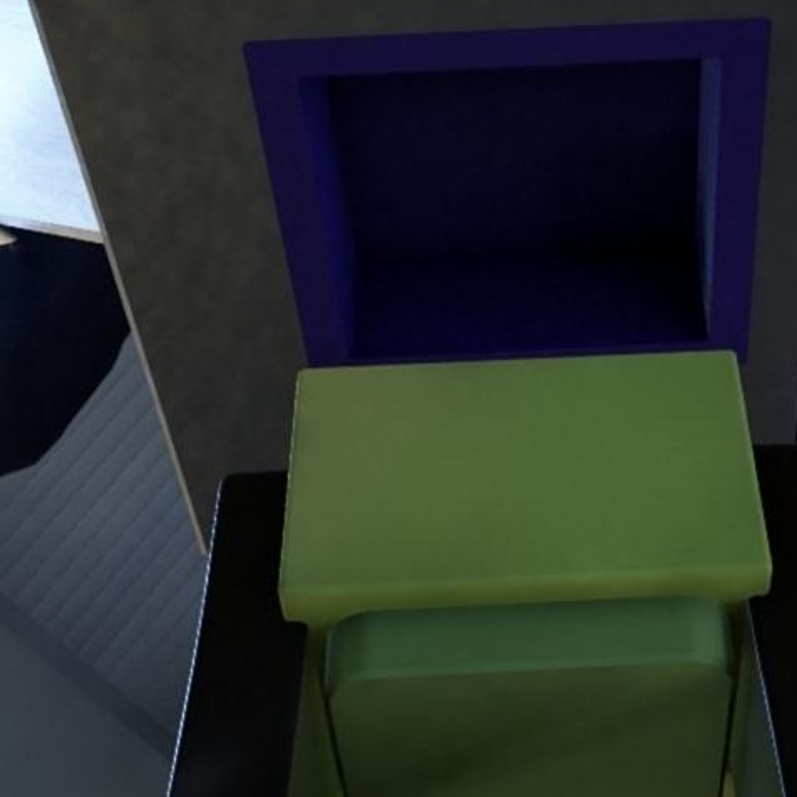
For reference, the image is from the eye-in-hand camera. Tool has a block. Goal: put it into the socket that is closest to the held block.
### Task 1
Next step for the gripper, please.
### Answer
It's lined up and straight, so slide it straight in.

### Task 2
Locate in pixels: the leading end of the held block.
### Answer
(523, 492)

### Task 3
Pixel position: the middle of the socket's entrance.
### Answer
(520, 220)

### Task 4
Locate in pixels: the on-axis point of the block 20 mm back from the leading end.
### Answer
(532, 721)

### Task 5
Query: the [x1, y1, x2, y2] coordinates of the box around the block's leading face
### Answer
[297, 347, 735, 616]

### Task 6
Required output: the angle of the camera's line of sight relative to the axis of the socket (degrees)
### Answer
44 degrees

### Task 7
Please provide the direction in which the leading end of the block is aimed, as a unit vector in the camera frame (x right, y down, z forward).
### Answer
[-0.06, -0.68, 0.73]

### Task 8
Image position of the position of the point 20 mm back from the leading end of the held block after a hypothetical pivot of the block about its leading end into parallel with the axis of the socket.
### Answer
(529, 723)

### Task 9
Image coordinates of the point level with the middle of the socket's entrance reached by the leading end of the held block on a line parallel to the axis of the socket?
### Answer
(515, 220)

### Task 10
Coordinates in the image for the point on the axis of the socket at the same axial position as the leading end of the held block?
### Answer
(528, 492)
